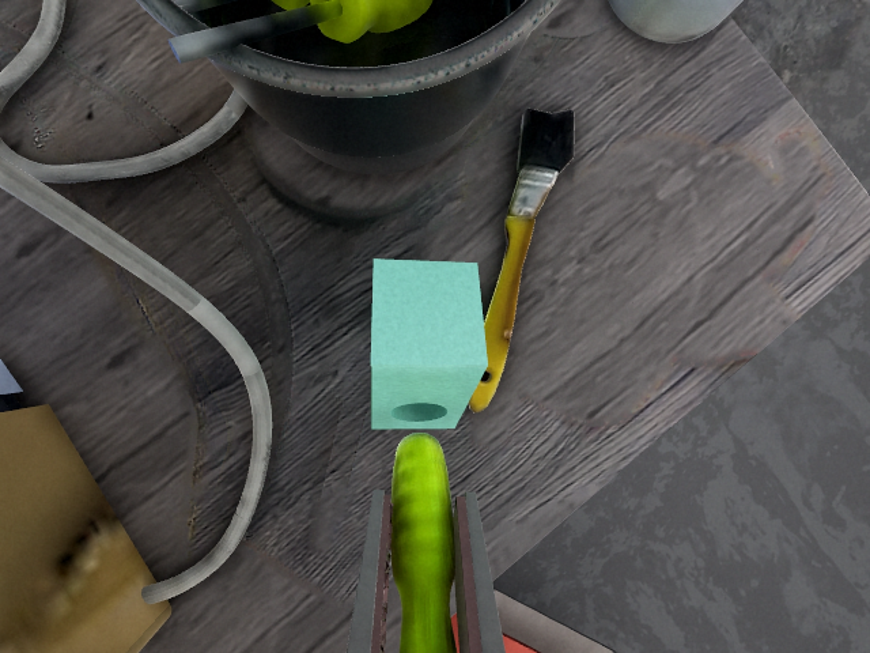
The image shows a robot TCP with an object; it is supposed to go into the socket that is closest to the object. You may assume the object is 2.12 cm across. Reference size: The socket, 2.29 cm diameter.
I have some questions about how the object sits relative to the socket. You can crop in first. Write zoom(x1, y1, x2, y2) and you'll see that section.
zoom(300, 273, 680, 653)
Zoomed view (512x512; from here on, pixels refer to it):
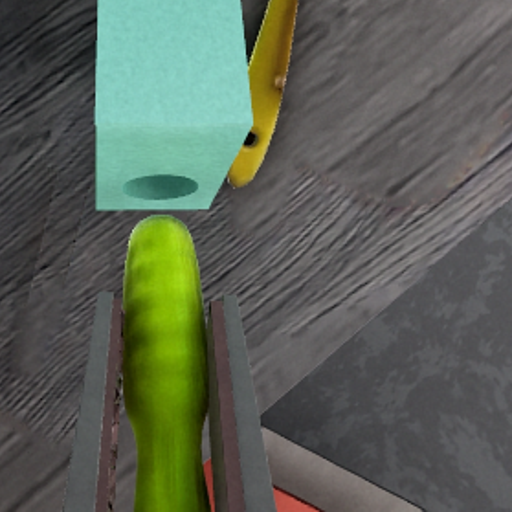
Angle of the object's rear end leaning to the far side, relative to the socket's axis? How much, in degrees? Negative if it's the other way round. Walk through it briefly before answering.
If it were straight, the object would be seen about 75° from end-on
It's seen about 60° from end-on
Its rear end leans 75 - 60 = 15° to the near side, so its leading end points to the far side
=> -15
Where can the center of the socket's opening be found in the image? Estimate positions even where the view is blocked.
(160, 188)
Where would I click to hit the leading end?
(159, 222)
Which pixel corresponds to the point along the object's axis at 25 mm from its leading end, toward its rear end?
(163, 309)
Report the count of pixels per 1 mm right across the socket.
3.4
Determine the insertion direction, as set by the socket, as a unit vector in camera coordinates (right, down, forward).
[-0.04, -0.88, 0.48]
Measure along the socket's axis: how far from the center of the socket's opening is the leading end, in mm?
11.2 mm
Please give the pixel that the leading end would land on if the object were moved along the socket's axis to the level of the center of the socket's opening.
(158, 184)
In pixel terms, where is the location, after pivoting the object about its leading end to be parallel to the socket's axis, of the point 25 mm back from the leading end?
(161, 316)
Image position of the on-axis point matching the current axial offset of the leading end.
(161, 225)
